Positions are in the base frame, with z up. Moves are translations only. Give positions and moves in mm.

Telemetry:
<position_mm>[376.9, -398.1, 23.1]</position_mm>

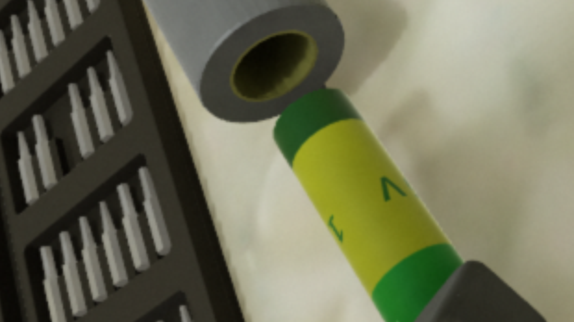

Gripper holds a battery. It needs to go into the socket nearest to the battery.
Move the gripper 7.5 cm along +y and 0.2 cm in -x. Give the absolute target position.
[374.9, -323.1, 23.1]
